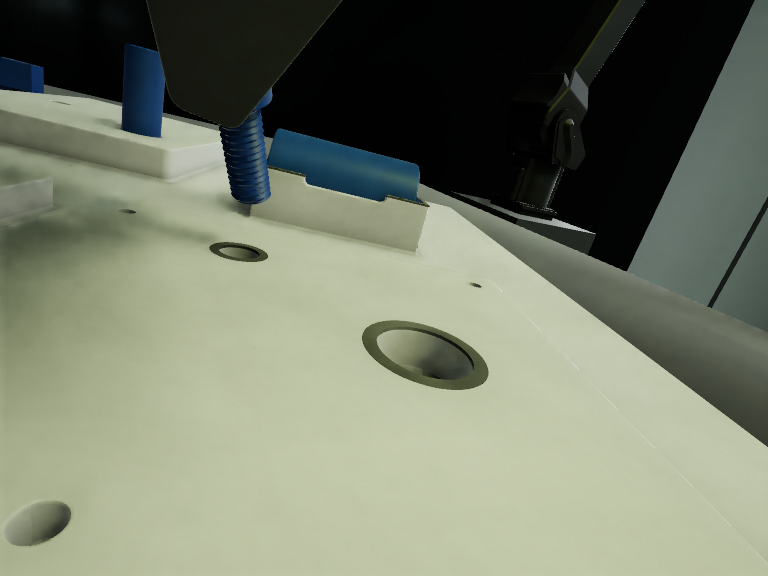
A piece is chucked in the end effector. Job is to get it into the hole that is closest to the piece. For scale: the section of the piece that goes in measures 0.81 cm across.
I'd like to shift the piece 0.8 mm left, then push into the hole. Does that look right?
Not yet. Tilt the piece's back end 14 deg right and 23 deg away from the camera, pivoting on its leading end. Then make that move, and push it straight in.
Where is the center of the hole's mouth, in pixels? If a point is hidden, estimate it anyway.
(239, 251)
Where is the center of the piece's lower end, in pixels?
(251, 194)
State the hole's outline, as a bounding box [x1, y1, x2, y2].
[218, 244, 259, 258]
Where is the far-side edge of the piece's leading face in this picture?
(251, 184)
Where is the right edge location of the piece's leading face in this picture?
(271, 194)
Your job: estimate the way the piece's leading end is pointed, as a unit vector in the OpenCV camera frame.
[-0.09, 0.70, 0.71]
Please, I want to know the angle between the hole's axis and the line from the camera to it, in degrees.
72 deg
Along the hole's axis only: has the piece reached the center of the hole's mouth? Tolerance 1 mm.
no
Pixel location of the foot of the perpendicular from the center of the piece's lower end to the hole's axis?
(247, 193)
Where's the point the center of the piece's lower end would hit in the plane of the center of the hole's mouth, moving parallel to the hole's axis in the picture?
(243, 251)
